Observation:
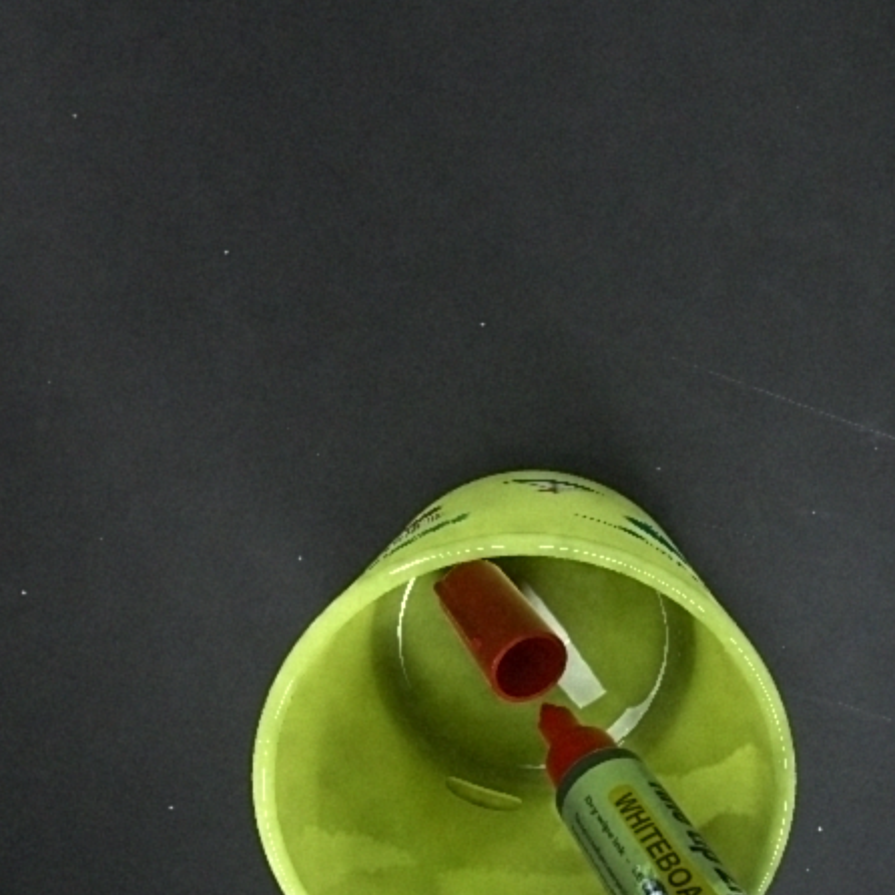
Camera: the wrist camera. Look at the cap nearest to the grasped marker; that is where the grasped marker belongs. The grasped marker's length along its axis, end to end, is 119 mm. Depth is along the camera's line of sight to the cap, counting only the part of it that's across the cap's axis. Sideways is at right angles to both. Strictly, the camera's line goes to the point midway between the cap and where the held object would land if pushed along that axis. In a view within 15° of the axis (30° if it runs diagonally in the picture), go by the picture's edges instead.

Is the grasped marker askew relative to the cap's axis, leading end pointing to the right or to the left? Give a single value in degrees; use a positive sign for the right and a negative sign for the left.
1.0
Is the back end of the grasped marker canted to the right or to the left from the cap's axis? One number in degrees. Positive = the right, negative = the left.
-1.0
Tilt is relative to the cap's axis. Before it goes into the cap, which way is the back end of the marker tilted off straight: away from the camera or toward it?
The back end is tilted 4.2° toward the camera.
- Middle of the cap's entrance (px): (529, 668)
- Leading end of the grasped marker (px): (543, 705)
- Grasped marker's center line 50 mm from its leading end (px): (660, 873)
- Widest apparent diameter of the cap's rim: 71 px
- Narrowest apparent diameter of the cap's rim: 52 px
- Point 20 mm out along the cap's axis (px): (571, 723)
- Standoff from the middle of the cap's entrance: 10.9 mm
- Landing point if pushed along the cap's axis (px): (522, 675)
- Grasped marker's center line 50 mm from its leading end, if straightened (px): (672, 880)
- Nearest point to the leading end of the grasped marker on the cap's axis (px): (551, 697)
